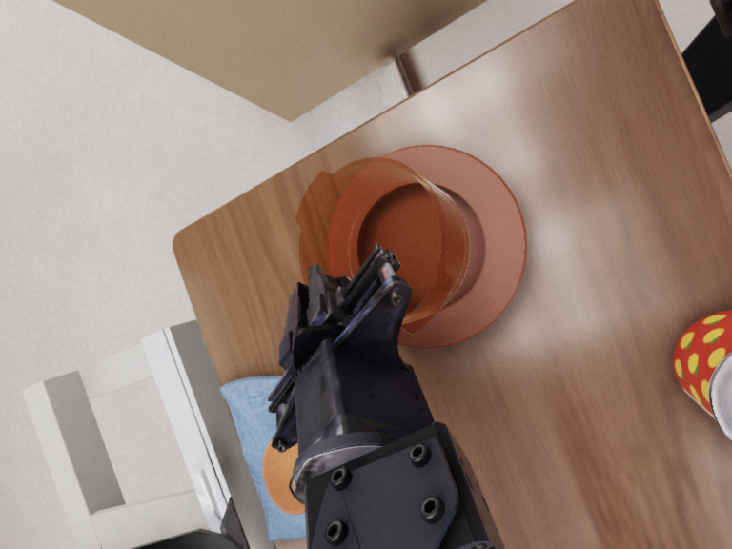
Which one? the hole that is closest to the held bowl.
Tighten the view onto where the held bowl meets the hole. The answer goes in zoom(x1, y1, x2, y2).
zoom(290, 150, 520, 380)
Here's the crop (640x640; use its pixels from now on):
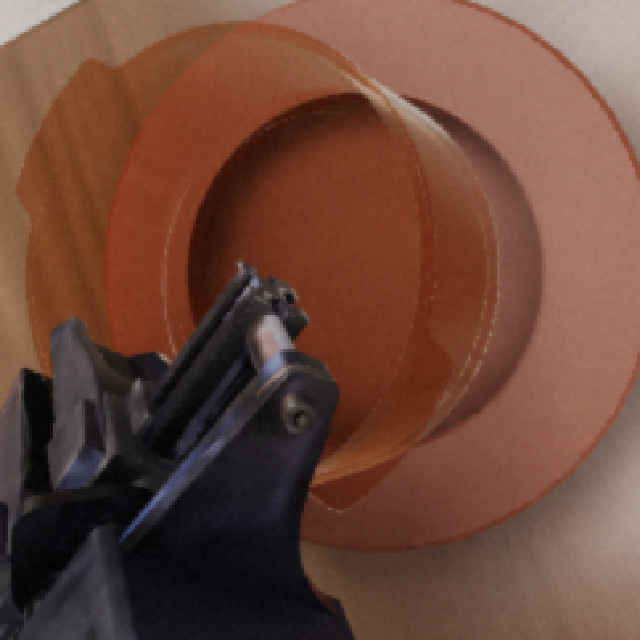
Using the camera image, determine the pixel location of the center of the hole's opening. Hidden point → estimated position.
x=354, y=275
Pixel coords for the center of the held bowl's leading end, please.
x=313, y=280
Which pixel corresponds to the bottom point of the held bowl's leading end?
x=303, y=472
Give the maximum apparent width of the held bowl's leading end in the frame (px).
388 px
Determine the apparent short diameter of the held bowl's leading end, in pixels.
340 px
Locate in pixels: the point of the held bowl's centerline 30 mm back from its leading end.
x=233, y=270
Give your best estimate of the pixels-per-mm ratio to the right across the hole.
4.2
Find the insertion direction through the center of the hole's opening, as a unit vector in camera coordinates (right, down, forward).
[0.37, -0.09, 0.93]
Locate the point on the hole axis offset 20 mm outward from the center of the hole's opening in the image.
x=331, y=278
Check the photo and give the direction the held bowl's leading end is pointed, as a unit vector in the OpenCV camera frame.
[0.56, 0.01, 0.83]
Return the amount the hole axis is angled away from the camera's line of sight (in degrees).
14°
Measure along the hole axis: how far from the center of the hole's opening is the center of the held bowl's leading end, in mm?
Can't tell exactly from nearly end-on: about 12 to 38 mm. A side view would settle it.
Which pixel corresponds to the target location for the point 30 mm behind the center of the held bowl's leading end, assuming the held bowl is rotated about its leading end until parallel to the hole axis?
x=266, y=285
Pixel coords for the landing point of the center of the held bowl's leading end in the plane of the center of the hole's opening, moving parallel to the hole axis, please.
x=351, y=276
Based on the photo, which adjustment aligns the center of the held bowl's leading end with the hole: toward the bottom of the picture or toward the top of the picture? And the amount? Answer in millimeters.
up, 0.2 mm
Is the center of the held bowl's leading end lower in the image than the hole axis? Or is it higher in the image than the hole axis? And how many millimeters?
lower, 0.2 mm
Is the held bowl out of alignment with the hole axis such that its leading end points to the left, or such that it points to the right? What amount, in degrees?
right, 13°
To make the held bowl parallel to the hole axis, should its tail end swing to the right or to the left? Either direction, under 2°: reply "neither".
right
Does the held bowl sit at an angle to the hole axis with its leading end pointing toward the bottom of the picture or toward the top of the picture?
down
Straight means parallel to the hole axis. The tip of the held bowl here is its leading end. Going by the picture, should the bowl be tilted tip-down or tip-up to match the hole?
tip-up
